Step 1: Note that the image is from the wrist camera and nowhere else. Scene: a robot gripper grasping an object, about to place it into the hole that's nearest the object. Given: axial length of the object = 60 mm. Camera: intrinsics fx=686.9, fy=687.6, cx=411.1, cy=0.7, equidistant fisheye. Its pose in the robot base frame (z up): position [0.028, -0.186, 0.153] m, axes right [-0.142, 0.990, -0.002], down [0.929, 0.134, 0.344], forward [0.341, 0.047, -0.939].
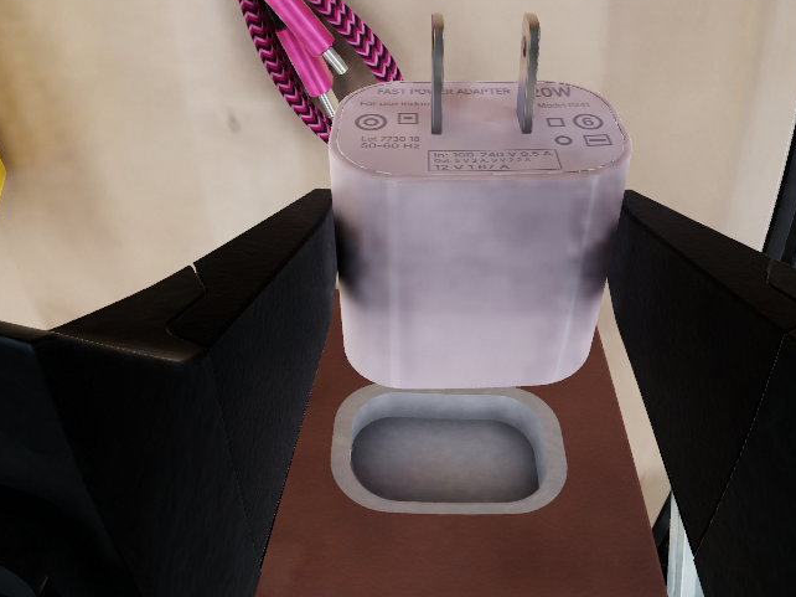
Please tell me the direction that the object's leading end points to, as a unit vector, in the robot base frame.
[0.99, 0.14, 0.00]
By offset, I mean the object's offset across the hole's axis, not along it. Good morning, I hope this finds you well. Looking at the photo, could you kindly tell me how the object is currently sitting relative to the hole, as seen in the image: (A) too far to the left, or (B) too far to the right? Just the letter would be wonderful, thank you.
A
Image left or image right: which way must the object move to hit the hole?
Image right
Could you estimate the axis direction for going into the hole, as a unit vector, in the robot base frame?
[1.00, 0.06, 0.00]
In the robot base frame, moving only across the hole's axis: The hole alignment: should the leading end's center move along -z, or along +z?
-z
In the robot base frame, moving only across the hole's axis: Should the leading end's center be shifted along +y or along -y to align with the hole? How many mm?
+y, 4.2 mm
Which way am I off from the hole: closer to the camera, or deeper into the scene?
Closer to the camera.
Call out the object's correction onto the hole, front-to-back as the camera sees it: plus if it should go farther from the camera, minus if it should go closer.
+12.3 mm
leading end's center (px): (467, 329)
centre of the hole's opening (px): (450, 445)
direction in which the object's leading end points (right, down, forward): [0.00, 0.94, 0.34]
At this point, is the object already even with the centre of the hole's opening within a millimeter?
no
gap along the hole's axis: 57.3 mm
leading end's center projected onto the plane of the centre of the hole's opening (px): (433, 484)
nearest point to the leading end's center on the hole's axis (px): (484, 285)
